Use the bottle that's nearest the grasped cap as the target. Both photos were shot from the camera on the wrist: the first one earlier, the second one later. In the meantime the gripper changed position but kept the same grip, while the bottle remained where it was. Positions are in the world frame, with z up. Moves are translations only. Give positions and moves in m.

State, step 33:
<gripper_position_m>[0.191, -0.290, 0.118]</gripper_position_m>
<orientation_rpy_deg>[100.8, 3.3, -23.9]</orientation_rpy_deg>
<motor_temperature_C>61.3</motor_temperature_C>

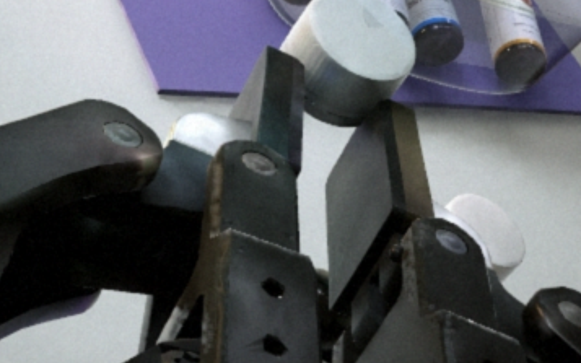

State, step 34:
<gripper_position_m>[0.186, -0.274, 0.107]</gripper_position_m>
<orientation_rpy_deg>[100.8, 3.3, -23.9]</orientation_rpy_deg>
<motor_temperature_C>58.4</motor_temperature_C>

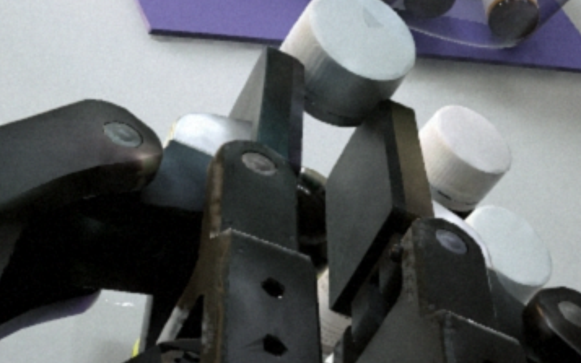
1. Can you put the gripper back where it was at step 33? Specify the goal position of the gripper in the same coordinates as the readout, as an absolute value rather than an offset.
[0.191, -0.290, 0.118]
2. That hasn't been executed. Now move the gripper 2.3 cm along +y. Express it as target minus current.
[0.000, 0.023, 0.000]
